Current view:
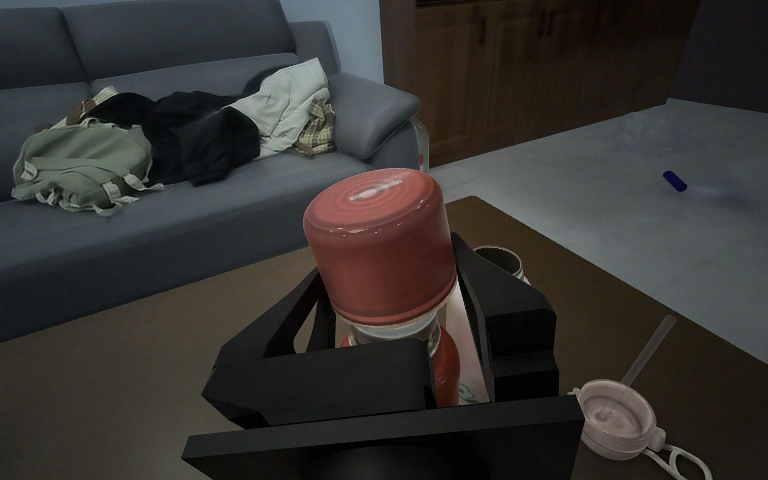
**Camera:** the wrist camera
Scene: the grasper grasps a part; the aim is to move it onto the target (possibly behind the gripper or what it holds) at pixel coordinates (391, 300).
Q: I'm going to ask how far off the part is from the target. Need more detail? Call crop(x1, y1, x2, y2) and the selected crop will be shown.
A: crop(250, 140, 550, 440)
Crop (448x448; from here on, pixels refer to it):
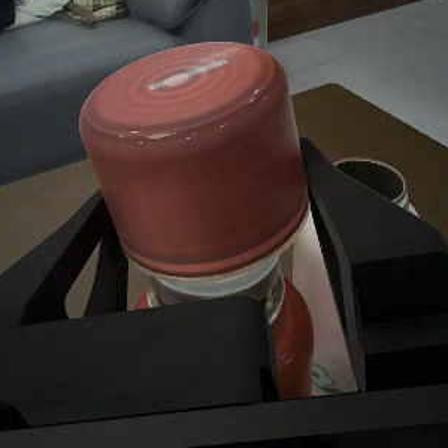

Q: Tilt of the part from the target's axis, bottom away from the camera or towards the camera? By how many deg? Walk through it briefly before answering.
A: If it were straight, the part would be seen about 51° from end-on
It's seen about 52° from end-on
Its upper end leans 52 - 51 = 1° away from the camera, so its bottom points towards the camera
Answer: towards, 1°

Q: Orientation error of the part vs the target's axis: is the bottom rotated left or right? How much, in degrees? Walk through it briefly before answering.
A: Bottom at x=213, y=211
30 mm back along its center line: x=192, y=135
If it were straight, that would be at x=208, y=134
The difference has a component of 16.2 px left
At about 3.3 px/mm, that's 16.2 / 3.3 = 4.9 mm
Its upper end leans asin(4.9 / 30) = 9° that way, so its bottom points right
Answer: right, 9°

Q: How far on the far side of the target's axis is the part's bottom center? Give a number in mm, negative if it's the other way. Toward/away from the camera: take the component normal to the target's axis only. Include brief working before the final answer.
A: Bottom at x=213, y=211, target at x=211, y=239
Gap along the axis ≈ 24.9 mm
Pushed straight on, it lands at x=216, y=266
Its miss has a component of 26.7 px towards the camera
Scale that way ≈ 1.91 px/mm
Offset = 26.7 / 1.91 = 14.0 mm
Answer: -14.0

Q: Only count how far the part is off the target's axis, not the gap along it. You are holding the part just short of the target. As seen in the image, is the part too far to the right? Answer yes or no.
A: Yes

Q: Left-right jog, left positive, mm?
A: 1.1 mm

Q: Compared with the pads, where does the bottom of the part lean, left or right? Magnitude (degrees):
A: 0°
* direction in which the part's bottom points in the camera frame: [0.22, 0.83, 0.52]
